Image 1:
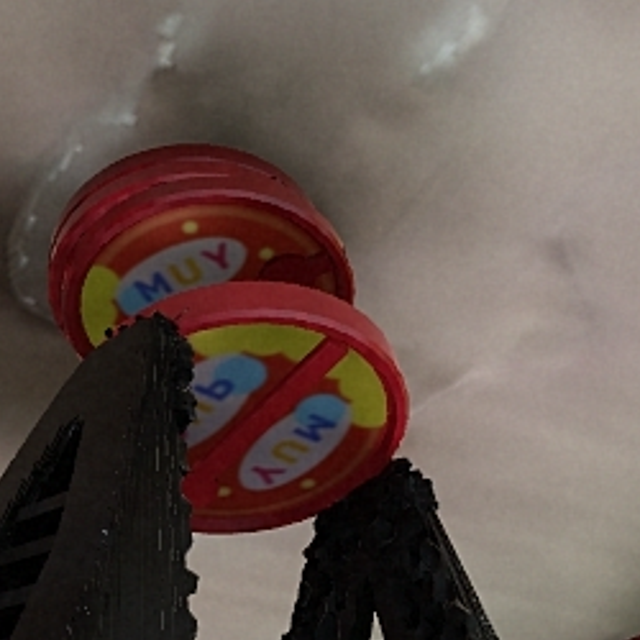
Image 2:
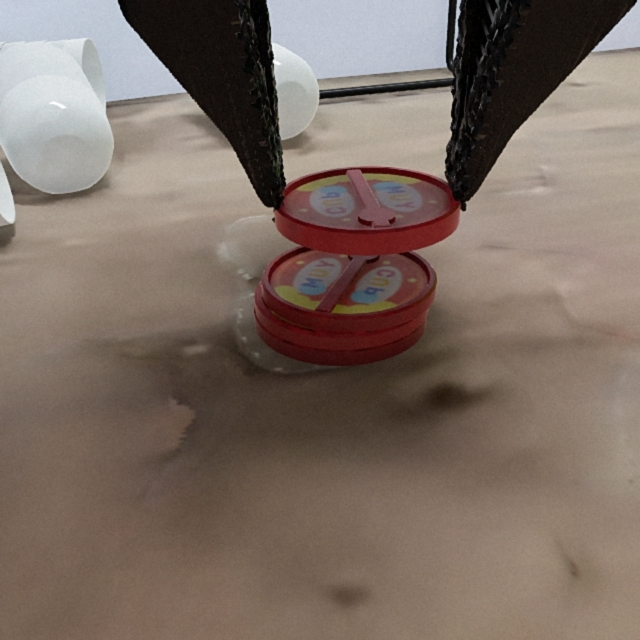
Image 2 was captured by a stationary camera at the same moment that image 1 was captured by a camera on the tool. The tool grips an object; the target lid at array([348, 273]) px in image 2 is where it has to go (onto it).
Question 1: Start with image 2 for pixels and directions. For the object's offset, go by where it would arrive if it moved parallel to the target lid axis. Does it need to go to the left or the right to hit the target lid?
left
